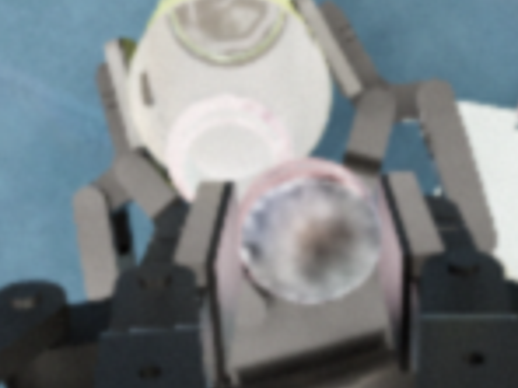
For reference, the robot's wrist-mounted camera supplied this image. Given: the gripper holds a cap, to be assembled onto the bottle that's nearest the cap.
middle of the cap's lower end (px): (307, 224)
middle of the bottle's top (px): (229, 168)
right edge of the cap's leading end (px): (378, 226)
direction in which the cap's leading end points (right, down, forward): [0.03, -0.20, 0.98]
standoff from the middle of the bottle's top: 30.1 mm
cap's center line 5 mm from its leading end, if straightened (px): (308, 234)
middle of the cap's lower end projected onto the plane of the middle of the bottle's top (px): (303, 172)
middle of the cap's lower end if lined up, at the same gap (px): (220, 219)
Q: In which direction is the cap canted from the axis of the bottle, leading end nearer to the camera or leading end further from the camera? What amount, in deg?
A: 1° nearer
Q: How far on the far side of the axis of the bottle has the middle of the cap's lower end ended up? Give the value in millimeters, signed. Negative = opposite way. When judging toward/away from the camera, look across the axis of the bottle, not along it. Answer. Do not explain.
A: 0.2
